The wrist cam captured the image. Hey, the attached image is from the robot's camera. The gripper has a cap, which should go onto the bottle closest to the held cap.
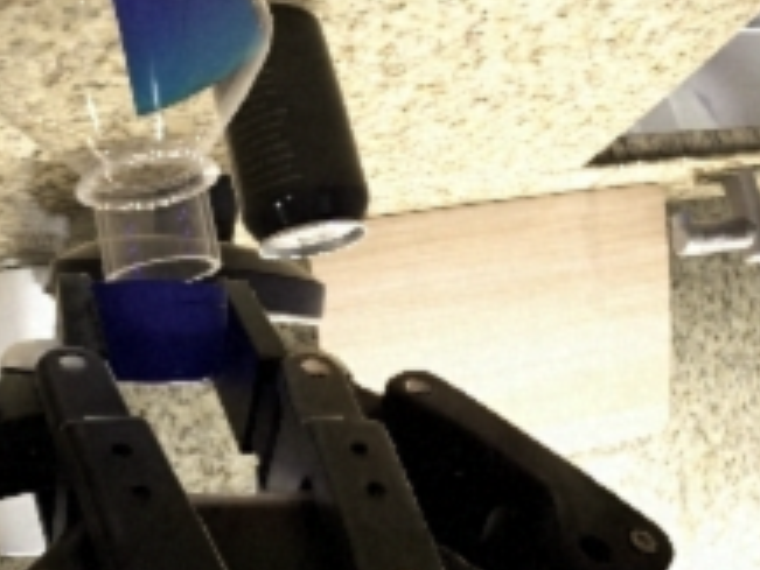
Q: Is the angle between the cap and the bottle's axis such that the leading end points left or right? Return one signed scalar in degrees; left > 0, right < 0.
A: -10
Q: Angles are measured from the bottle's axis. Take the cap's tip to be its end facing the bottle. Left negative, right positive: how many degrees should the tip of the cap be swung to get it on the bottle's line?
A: -10°
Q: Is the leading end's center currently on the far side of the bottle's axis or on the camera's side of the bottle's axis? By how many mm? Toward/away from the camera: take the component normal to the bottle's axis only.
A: Can't tell exactly from this view: somewhere between 6 mm to the camera's side and 8 mm to the far side. A closer look or another angle would help.
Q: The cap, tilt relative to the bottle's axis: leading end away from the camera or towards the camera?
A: towards
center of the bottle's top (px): (163, 273)
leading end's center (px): (156, 287)
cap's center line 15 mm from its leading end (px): (154, 358)
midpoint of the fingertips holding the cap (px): (146, 315)
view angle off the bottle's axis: 76 degrees
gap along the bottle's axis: 3 mm
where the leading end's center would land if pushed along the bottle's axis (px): (153, 272)
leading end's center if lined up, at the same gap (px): (166, 287)
